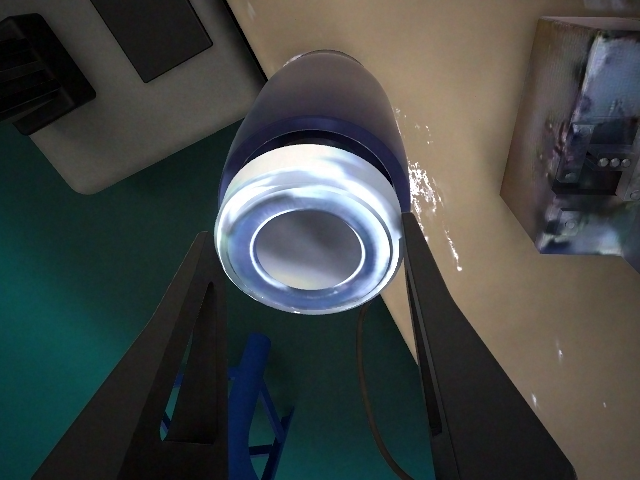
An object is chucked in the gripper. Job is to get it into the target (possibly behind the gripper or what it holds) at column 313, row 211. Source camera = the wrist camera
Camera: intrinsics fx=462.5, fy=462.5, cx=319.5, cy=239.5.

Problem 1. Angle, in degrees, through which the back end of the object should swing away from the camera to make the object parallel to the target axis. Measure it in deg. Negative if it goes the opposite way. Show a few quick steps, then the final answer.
If it were straight, the object would be seen about 28° from end-on
It's seen about 38° from end-on
Its back end leans 38 - 28 = 10° away from the camera, so its leading end points toward the camera
So: -10

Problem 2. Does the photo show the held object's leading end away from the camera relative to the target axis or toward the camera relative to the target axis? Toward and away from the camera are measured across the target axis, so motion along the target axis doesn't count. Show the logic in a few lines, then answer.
Leading end at (311, 224), target at (313, 211)
Gap along the axis ≈ 17.7 mm
Pushed straight in, it lands at (313, 202)
Its miss has a component of 9.5 px toward the camera
Scale that way ≈ 2.43 px/mm
Offset = 9.5 / 2.43 = 3.9 mm
So: toward

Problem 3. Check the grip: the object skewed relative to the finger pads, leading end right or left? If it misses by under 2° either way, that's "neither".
neither

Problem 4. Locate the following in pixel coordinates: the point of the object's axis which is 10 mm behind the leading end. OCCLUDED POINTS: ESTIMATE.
(309, 243)

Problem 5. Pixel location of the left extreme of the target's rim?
(230, 202)

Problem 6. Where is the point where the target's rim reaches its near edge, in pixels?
(323, 129)

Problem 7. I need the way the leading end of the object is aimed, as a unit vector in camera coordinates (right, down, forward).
[0.04, -0.64, 0.77]

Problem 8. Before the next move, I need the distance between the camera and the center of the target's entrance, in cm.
17.3 cm

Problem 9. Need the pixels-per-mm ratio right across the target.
2.7

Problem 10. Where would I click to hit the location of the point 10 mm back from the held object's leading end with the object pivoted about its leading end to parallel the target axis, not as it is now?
(309, 239)

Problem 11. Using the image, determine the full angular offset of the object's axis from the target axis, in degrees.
10
